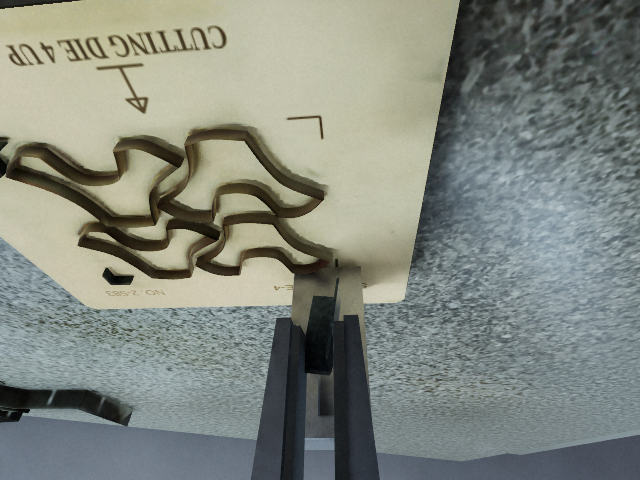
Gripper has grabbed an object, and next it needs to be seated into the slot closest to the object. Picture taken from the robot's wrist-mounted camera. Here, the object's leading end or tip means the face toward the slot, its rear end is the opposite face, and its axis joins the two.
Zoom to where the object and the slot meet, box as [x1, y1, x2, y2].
[210, 220, 470, 480]
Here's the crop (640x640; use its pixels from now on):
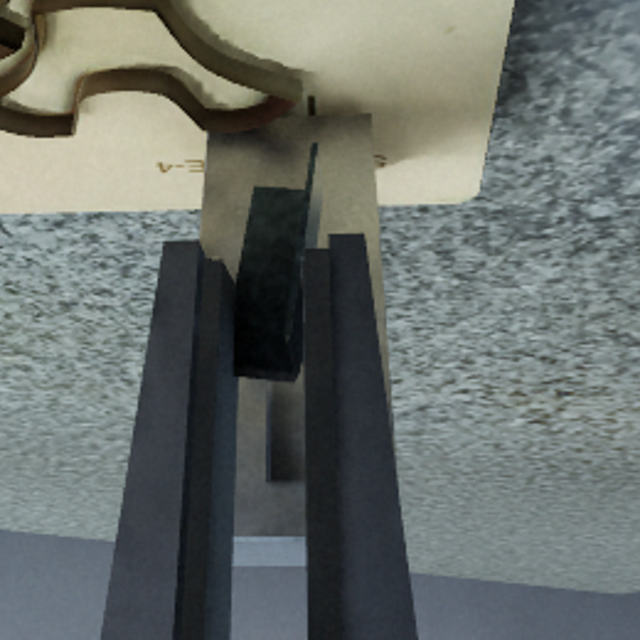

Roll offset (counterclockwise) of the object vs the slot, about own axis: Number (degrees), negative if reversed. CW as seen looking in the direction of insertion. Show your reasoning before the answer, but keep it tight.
Across its leading end, its midline runs from (238, 275) to (313, 282)
Matched to the slot, that would run from (237, 280) to (313, 277)
So it's rolled about 8° clockwise
So: -8

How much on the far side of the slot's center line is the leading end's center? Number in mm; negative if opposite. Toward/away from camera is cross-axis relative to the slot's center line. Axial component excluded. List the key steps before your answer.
Leading end at (275, 278), slot at (303, 394)
Gap along the axis ≈ 54.7 mm
Pushed straight in, it lands at (310, 415)
Its miss has a component of 22.6 px toward the camera
Scale that way ≈ 5.96 px/mm
Offset = 22.6 / 5.96 = 3.8 mm
So: -3.8

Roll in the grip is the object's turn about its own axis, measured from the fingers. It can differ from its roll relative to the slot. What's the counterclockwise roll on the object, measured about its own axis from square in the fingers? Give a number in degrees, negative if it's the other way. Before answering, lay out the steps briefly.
Across its leading end, its midline runs from (238, 275) to (313, 282)
Square in the fingers, that would run from (237, 280) to (313, 277)
So it's rolled about 8° clockwise
So: -8

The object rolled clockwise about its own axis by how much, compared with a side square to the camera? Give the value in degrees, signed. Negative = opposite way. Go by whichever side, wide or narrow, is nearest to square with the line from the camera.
+22

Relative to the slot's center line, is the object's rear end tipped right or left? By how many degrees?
0 degrees
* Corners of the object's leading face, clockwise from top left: (254, 188), (324, 193), (300, 385), (219, 375)
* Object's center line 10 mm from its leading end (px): (266, 240)
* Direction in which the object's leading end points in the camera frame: [0.11, 0.64, 0.76]
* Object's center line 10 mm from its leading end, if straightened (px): (266, 241)
